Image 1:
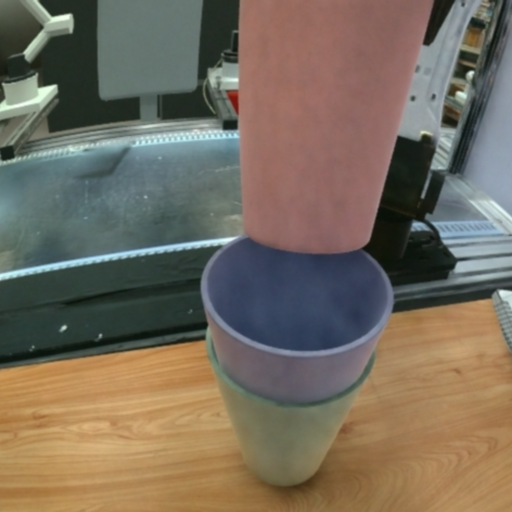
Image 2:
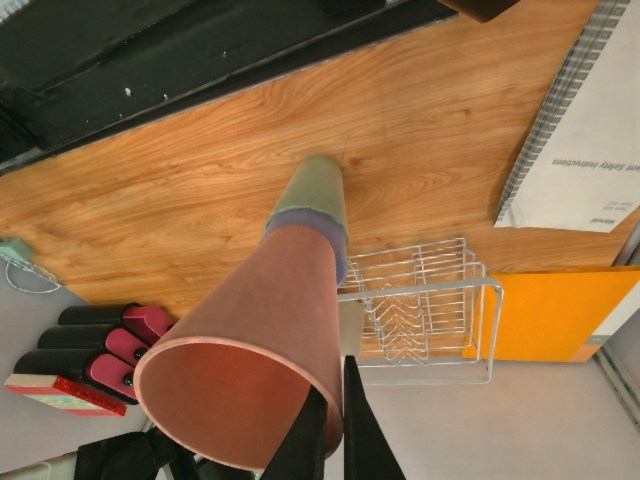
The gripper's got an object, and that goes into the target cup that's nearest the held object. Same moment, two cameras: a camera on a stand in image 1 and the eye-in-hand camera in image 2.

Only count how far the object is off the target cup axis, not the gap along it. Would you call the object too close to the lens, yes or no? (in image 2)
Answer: Yes

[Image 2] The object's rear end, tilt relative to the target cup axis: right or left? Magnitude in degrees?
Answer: 5 degrees left

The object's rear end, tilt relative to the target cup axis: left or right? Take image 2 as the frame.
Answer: left

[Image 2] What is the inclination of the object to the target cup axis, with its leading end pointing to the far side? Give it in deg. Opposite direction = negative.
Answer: 16

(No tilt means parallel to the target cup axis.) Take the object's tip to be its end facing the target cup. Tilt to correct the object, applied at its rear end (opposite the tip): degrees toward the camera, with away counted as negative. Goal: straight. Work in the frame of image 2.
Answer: -16°
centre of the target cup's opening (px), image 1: [298, 280]
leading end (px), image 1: [306, 234]
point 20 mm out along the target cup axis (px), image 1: [302, 244]
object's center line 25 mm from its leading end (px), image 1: [311, 183]
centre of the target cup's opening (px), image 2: [299, 268]
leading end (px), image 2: [298, 257]
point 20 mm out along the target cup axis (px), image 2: [296, 286]
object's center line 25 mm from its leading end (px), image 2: [292, 274]
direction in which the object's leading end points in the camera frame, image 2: [0.13, -0.45, 0.88]
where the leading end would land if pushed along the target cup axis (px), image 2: [300, 249]
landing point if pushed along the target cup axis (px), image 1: [304, 249]
